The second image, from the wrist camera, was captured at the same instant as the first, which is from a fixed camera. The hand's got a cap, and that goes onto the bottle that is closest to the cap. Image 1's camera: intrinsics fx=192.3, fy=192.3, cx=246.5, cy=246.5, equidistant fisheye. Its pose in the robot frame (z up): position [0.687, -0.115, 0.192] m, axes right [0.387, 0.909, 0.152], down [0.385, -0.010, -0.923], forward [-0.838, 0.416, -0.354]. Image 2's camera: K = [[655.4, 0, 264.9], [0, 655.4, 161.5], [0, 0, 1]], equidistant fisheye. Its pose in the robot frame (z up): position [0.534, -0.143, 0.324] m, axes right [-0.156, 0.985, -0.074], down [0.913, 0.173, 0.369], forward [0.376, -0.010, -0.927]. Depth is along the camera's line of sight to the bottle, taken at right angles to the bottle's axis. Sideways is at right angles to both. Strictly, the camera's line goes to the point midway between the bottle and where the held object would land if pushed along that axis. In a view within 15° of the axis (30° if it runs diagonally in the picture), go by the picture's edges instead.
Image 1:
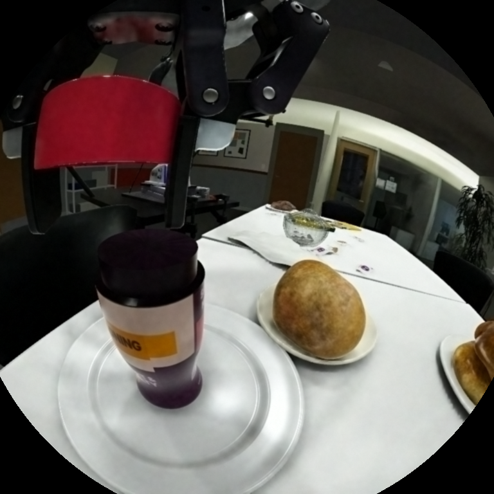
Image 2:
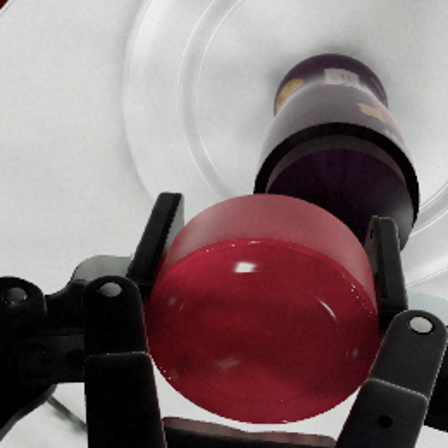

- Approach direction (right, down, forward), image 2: [0.07, -0.37, 0.93]
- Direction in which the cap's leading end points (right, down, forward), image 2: [0.07, -0.37, 0.92]
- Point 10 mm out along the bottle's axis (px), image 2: (338, 237)

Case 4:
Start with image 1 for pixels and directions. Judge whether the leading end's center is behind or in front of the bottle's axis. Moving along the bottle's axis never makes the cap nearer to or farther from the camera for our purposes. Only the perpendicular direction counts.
In front

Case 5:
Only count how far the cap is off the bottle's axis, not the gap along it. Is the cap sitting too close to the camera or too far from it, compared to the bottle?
Too close

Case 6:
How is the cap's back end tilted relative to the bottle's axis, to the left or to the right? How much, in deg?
0°

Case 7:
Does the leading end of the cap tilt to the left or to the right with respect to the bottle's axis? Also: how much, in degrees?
0°
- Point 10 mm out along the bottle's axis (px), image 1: (147, 220)
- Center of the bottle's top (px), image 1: (147, 244)
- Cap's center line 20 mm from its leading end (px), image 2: (260, 339)
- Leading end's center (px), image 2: (267, 288)
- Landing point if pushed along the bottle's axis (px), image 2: (275, 227)
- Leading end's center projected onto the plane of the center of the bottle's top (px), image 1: (105, 250)

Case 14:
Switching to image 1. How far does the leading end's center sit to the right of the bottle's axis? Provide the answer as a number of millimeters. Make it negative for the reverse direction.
-17

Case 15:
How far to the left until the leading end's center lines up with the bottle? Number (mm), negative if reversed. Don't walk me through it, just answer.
-17
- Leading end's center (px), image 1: (103, 163)
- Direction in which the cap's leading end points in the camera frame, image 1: [-0.16, 0.92, 0.36]
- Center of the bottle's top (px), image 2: (337, 219)
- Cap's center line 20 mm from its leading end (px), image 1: (111, 106)
